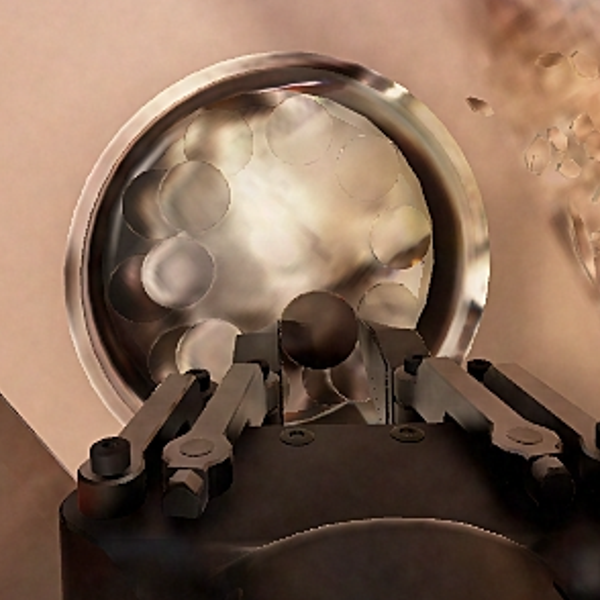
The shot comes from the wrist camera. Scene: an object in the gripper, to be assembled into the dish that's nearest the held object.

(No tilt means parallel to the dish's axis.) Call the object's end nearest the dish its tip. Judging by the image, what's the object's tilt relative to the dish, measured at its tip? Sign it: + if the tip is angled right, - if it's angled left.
12°
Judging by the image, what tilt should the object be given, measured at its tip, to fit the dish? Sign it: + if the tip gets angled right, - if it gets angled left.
-12°
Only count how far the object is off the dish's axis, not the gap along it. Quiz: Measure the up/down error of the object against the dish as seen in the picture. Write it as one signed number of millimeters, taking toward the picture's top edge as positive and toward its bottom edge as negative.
-12 mm
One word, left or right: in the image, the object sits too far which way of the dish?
right
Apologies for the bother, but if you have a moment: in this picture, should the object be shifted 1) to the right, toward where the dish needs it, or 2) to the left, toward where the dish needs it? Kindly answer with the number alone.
2
